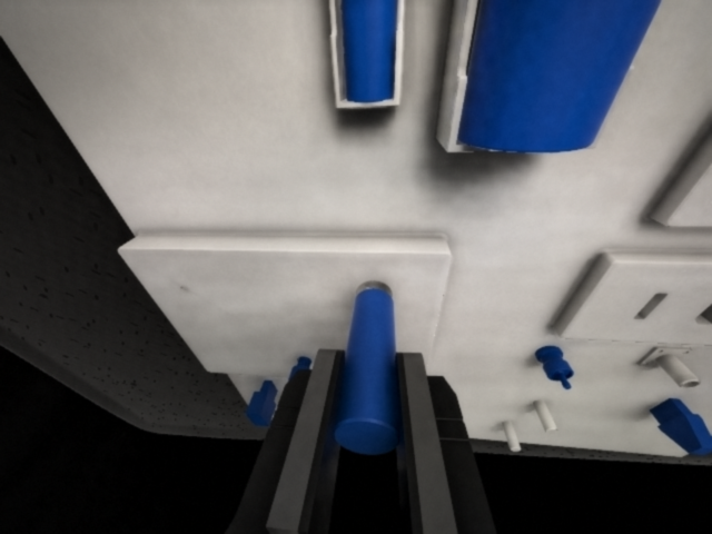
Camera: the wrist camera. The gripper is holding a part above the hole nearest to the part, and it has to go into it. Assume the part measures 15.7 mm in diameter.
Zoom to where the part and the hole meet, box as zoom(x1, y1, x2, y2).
zoom(240, 200, 540, 500)
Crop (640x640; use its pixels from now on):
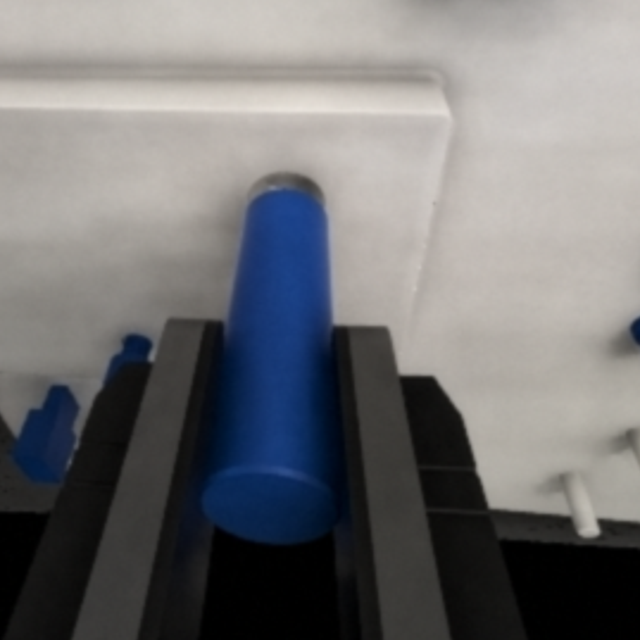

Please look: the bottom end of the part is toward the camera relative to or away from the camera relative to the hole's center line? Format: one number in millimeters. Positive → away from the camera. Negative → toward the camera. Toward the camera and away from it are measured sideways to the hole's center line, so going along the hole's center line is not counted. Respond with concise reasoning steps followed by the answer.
Leading end at (285, 221), hole at (285, 202)
Gap along the axis ≈ 14.3 mm
Pushed straight in, it lands at (288, 172)
Its miss has a component of 30.6 px toward the camera
Scale that way ≈ 3.51 px/mm
Offset = 30.6 / 3.51 = 8.7 mm
So: -8.7

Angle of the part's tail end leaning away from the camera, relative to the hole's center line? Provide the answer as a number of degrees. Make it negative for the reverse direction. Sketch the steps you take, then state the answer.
Leading end at (285, 221)
30 mm back along its center line: (277, 359)
If it were straight, that would be at (277, 374)
The difference has a component of 13.6 px toward the camera
At about 3.85 px/mm, that's 13.6 / 3.85 = 3.5 mm
Its tail end leans asin(3.5 / 30) = 7° that way, so its leading end points away from the camera
So: -7
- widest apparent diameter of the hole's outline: 78 px
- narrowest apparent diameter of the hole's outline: 56 px
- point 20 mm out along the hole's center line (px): (281, 276)
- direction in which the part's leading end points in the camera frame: [0.10, -0.51, 0.86]
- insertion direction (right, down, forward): [0.10, -0.61, 0.79]
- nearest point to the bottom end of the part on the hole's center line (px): (282, 253)
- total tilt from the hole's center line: 7°
